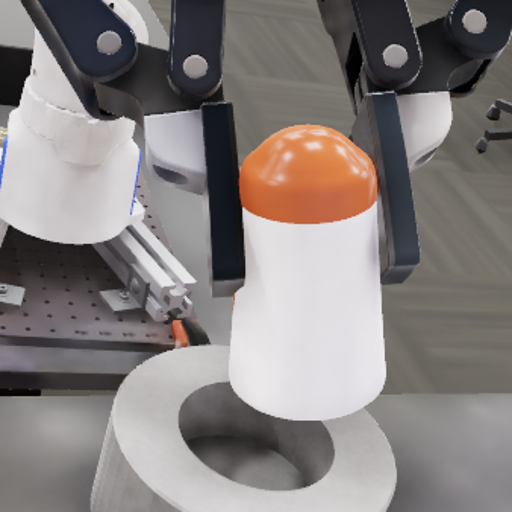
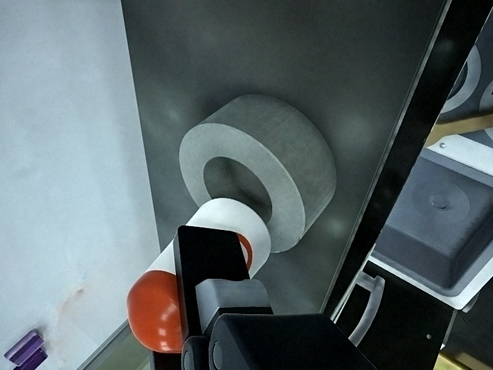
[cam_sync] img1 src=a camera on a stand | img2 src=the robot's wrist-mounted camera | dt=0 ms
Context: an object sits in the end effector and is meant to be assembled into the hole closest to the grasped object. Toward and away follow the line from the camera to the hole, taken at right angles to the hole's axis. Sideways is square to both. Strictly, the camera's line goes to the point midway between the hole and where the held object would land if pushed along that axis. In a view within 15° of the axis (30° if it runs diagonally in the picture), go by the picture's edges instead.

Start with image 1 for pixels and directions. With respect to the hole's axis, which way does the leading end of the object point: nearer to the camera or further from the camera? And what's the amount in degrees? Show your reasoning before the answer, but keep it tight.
If it were straight, the object would be seen about 56° from end-on
It's seen about 57° from end-on
Its back end leans 57 - 56 = 1° further from the camera, so its leading end points nearer to the camera
=> Nearer, 1°
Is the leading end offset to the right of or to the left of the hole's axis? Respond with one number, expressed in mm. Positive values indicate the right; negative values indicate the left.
6.7
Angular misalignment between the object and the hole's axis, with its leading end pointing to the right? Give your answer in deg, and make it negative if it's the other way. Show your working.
Leading end at [306, 379]
50 mm back along its center line: [307, 176]
If it were straight, that would be at [374, 190]
The difference has a component of 68.6 px to the left
At about 4.84 px/mm, that's 68.6 / 4.84 = 14.2 mm
Its back end leans asin(14.2 / 50) = 16° that way, so its leading end points to the right
=> 16
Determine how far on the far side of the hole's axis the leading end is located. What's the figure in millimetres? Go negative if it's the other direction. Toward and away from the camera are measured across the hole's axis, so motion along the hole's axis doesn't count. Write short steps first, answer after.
Image 1: leading end at [306, 379], hole at [256, 433]
Image 2: leading end at [233, 233], hole at [236, 193]
Let g be the gap along the axis, d the offset away from image 1's camera, and s the offset to the right in image 1
s ≈ 6.7 mm
In image 1 it looks 15.3 mm out along the axis: 0.79 g + 0.61 d - 0.01 s = 15.3
In image 2 it looks 11.6 mm across the axis (down is positive): 1.0 d - 0.07 s = 11.6
Solving: g = 10.1 mm, d = 12.1 mm
=> 12.1
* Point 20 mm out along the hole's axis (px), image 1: [280, 363]
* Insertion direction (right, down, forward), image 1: [-0.23, 0.82, 0.52]
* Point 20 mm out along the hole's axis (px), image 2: [206, 222]
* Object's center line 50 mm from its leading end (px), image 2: [165, 314]
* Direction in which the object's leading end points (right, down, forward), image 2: [0.42, -0.43, 0.80]
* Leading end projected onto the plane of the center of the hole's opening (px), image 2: [247, 219]
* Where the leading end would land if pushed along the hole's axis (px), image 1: [294, 413]
